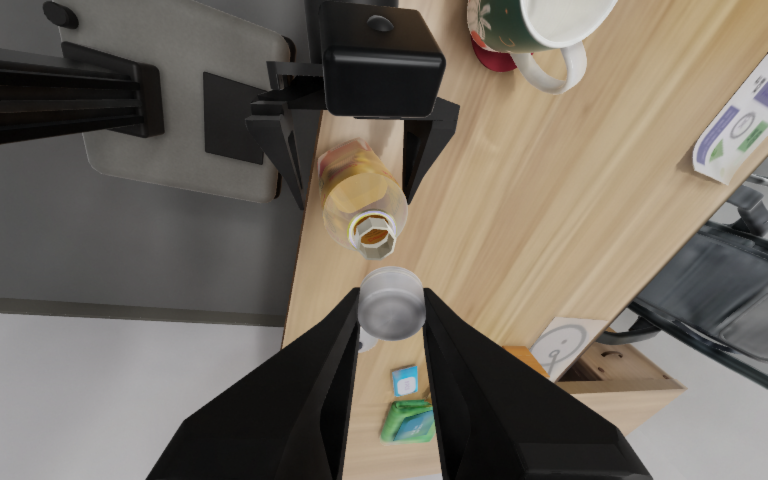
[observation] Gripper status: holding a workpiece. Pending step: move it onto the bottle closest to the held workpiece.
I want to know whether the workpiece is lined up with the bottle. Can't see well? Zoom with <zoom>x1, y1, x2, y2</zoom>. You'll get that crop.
<zoom>320, 210, 460, 350</zoom>
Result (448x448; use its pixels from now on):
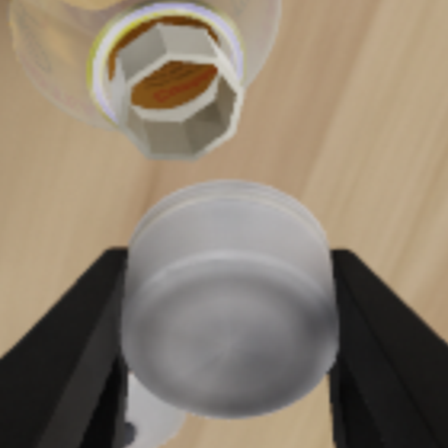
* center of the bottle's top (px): (181,109)
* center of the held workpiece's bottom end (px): (228,265)
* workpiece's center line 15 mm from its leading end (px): (229,340)
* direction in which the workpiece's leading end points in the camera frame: [0.02, -0.46, 0.89]
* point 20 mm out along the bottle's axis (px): (203,171)
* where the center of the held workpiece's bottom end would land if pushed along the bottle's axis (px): (182,132)
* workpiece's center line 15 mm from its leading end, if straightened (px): (254,342)

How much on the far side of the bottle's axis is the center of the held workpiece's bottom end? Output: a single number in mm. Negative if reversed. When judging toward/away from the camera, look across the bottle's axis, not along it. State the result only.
4.7

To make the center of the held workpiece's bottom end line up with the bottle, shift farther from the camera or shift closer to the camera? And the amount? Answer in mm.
closer, 4.7 mm

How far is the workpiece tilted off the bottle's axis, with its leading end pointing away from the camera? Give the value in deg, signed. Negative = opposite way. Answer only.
6

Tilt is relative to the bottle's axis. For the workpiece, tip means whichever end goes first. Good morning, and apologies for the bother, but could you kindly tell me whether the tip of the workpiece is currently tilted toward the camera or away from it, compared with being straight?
Away

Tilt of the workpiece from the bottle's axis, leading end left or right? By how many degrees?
right, 11°

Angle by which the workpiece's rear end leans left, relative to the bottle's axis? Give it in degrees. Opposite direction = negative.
11
